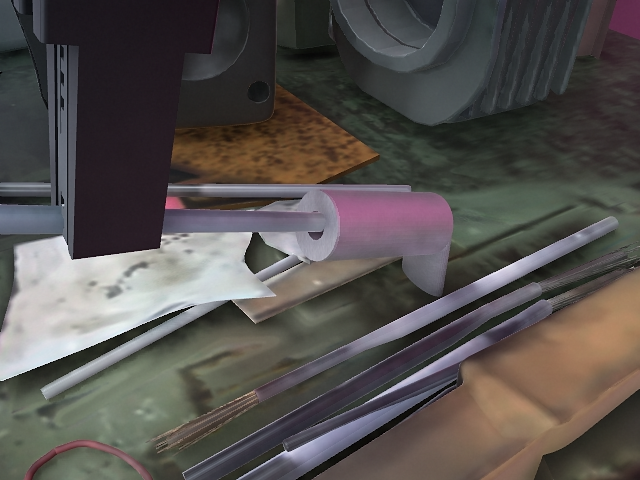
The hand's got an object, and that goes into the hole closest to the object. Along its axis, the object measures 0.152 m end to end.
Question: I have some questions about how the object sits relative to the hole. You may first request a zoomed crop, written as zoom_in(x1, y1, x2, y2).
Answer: zoom_in(210, 170, 360, 320)
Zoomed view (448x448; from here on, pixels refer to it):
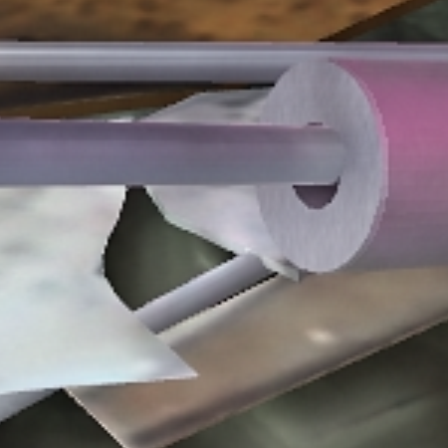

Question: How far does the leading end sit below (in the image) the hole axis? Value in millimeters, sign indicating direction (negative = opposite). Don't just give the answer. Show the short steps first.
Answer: Leading end at [327, 155], hole at [314, 166]
Gap along the axis ≈ 0.8 mm
Pushed straight in, it lands at [335, 155]
Its miss has a component of 10.4 px toward the top of the picture
Scale that way ≈ 12.13 px/mm
Offset = 10.4 / 12.13 = 0.9 mm
=> -0.9

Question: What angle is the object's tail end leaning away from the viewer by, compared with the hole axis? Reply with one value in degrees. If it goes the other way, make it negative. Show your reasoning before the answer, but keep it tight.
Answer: Leading end at [327, 155]
20 mm back along its center line: [115, 155]
If it were straight, that would be at [114, 158]
The difference has a component of 1.2 px toward the viewer
At about 6.85 px/mm, that's 1.2 / 6.85 = 0.2 mm
Its tail end leans asin(0.2 / 20) = 1° that way, so its leading end points away from the viewer
=> -1

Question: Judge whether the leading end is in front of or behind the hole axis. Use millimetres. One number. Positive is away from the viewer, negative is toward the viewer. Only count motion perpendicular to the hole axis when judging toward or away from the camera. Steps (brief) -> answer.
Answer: Leading end at [327, 155], hole at [314, 166]
Gap along the axis ≈ 0.8 mm
Pushed straight in, it lands at [335, 155]
Its miss has a component of 20.8 px toward the viewer
Scale that way ≈ 7.35 px/mm
Offset = 20.8 / 7.35 = 2.8 mm
=> -2.8
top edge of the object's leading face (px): [327, 125]
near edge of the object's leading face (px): [345, 155]
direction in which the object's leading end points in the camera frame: [0.79, -0.02, 0.61]
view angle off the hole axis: 53 degrees
